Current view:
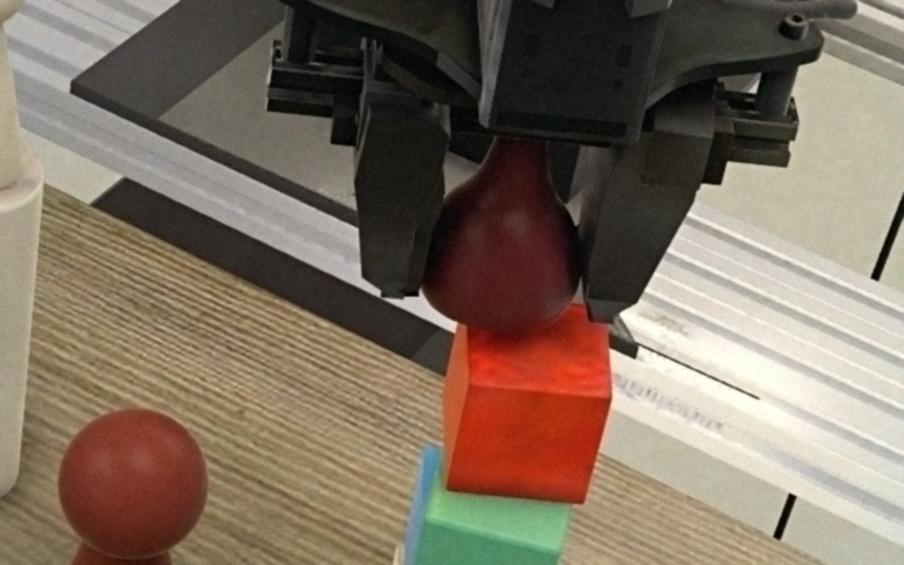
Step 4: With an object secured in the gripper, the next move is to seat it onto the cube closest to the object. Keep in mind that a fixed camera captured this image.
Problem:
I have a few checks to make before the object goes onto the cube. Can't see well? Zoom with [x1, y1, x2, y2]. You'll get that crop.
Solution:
[280, 80, 700, 500]
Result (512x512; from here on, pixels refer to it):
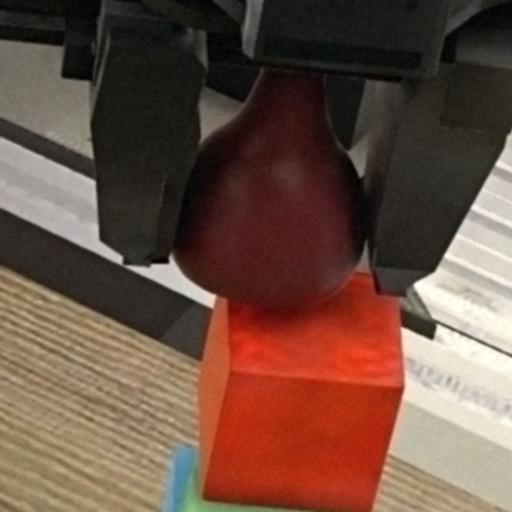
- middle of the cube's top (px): [314, 318]
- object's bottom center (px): [257, 269]
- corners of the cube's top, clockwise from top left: [224, 250], [398, 272], [407, 388], [225, 366]
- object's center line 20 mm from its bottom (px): [278, 159]
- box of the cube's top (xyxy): [224, 250, 407, 388]
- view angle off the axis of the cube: 52°
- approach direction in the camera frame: [-0.16, 0.78, 0.61]
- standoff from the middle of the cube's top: 4.6 mm
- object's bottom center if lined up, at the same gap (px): [319, 297]
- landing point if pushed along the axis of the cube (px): [253, 290]
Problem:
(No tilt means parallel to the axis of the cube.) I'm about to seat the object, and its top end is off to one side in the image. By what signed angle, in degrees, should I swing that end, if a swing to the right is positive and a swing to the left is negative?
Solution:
2°
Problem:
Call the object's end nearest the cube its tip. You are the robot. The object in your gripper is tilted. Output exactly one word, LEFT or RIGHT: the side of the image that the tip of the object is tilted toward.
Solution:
RIGHT
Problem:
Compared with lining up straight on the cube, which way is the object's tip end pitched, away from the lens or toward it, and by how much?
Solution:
Toward the lens, 12°
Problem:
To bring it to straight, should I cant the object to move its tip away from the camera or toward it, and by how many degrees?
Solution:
Tip away from the camera, 12°
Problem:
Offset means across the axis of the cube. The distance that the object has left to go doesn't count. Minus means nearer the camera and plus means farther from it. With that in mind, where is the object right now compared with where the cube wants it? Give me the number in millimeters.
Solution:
+3.7 mm
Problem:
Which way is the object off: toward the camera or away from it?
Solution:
Away from the camera, 3.7 mm.
